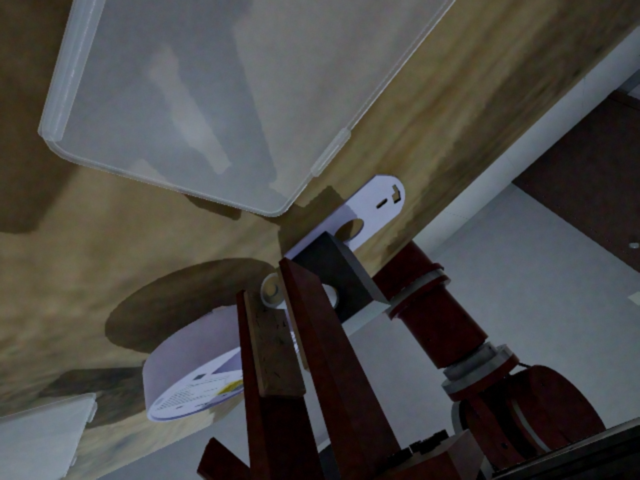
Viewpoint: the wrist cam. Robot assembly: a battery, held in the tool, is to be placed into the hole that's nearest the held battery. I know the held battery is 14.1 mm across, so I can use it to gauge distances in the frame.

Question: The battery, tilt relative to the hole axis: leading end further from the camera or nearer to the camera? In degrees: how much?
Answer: 1.5° nearer

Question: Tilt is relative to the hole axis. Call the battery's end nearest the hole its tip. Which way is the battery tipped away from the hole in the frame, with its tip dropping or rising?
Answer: rising

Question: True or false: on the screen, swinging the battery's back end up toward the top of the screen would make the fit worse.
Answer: False

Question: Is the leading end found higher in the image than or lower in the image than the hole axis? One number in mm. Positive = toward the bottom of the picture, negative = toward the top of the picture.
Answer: -2.8

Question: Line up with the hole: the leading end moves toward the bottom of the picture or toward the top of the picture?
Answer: Down

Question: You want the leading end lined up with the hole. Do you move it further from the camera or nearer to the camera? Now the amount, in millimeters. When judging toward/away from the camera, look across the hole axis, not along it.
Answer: 0.4 mm nearer

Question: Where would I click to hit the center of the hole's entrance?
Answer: (331, 304)

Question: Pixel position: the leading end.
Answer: (328, 298)

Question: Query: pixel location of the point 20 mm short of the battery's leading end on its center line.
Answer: (309, 295)

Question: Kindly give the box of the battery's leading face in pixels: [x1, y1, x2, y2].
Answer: [317, 285, 339, 311]

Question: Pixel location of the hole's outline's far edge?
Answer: (319, 301)

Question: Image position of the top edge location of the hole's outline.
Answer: (333, 290)

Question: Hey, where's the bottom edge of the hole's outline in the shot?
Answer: (328, 317)

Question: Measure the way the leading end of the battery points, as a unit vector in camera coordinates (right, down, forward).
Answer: [0.48, 0.26, 0.84]

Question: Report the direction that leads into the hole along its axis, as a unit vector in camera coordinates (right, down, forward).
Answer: [0.46, 0.28, 0.84]

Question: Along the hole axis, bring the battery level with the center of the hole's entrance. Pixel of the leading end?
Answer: (331, 299)

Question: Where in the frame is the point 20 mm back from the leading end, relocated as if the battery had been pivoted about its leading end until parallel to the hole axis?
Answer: (310, 294)
